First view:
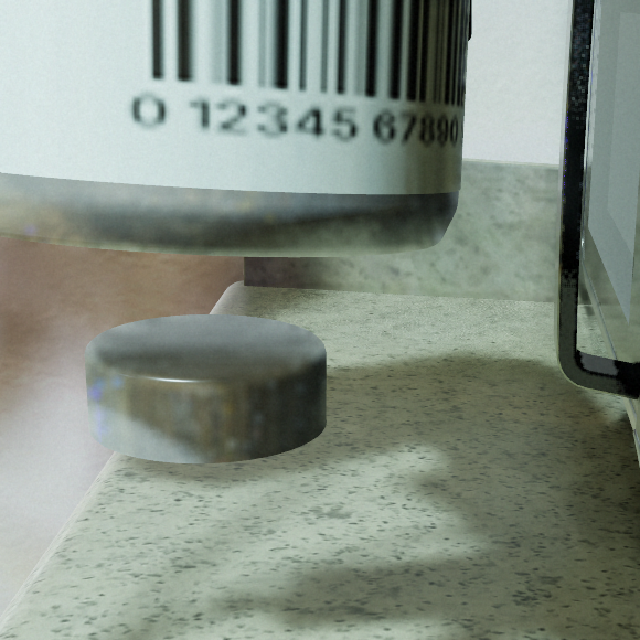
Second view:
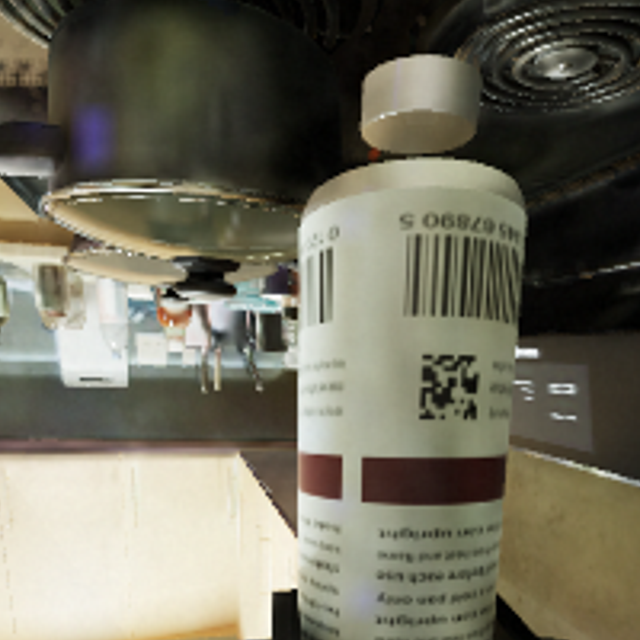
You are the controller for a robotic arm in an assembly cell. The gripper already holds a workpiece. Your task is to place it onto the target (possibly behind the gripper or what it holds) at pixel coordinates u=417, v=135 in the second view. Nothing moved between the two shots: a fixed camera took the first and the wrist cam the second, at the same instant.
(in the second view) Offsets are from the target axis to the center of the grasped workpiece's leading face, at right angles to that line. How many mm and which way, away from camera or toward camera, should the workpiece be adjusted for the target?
2.6 mm toward the camera.

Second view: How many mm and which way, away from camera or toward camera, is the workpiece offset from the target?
2.6 mm away from the camera.

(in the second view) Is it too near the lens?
No

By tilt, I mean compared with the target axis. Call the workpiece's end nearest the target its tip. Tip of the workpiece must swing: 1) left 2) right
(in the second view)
2

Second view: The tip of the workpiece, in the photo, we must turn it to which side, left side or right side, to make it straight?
right

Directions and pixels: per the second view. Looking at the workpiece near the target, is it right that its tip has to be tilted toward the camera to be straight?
Yes

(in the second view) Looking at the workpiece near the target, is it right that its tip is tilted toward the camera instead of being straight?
No
